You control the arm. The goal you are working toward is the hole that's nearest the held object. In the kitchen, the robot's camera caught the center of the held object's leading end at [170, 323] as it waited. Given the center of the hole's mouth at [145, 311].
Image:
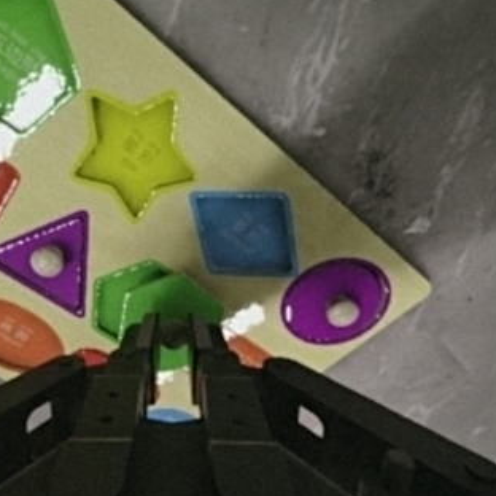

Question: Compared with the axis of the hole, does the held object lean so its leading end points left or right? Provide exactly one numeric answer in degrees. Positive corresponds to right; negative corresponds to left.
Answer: +1
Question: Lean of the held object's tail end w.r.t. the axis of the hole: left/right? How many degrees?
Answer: 1 deg left
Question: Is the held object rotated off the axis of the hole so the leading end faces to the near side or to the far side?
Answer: far side
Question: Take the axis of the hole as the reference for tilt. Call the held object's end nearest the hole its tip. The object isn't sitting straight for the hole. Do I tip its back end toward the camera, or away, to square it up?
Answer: Away
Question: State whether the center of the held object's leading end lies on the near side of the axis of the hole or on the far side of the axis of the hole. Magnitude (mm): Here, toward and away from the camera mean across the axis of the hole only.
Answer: 1.1 mm to the near side
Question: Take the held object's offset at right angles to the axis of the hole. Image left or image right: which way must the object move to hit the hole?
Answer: Image left
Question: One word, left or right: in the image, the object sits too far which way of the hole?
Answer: right
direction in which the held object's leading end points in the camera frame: [0.04, -0.29, 0.96]
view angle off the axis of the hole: 36 deg
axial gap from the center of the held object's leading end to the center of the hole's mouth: 8.8 mm
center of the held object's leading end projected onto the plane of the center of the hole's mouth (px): [171, 312]
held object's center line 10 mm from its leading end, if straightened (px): [170, 337]
